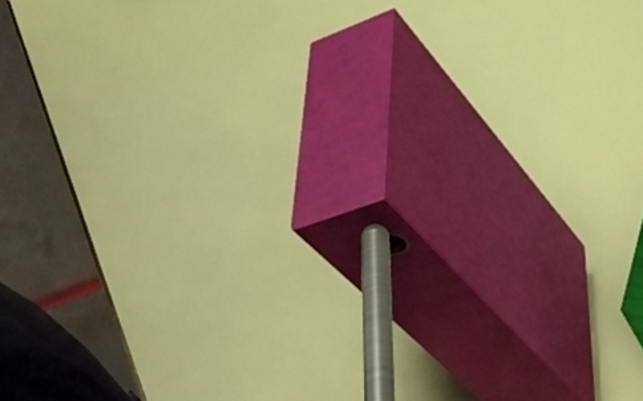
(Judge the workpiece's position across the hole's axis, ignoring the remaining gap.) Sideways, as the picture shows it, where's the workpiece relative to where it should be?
Too far left

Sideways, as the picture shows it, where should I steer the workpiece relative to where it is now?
Further right

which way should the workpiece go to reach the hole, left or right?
right

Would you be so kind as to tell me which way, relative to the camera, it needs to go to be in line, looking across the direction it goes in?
Away from the camera

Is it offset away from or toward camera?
Toward

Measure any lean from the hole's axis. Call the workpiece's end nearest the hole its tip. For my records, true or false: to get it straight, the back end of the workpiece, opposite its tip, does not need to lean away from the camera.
False

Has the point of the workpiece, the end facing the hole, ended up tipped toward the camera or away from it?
Away from it

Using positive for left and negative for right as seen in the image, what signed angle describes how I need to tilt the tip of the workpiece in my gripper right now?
-4°

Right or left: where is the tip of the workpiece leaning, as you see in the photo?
left

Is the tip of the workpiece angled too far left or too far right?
Too far left
